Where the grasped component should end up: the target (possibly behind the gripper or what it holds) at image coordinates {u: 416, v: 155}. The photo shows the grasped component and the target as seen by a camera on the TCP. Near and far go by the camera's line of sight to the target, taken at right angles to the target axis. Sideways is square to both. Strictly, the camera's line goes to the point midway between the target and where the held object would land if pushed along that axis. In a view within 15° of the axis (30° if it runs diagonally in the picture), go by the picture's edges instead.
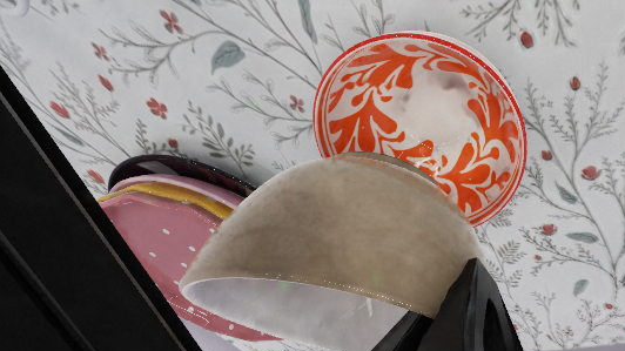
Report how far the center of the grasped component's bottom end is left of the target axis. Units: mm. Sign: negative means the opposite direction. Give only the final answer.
+6.4

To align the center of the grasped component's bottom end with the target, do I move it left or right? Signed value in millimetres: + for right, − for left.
+6.4

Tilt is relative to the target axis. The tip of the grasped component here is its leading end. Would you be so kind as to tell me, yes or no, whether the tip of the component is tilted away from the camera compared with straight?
No

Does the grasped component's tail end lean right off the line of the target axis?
yes

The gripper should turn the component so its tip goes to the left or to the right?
So the tip goes to the right.
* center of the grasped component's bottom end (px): (381, 194)
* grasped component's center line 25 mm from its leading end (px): (369, 242)
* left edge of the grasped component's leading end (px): (316, 173)
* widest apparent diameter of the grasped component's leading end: 133 px
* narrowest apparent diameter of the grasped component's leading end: 70 px
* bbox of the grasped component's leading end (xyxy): [316, 150, 446, 227]
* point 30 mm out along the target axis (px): (399, 189)
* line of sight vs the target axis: 35.6°
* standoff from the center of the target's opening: 36.2 mm
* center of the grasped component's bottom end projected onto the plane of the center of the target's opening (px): (403, 152)
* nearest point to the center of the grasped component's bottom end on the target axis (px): (396, 197)
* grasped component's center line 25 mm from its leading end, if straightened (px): (363, 231)
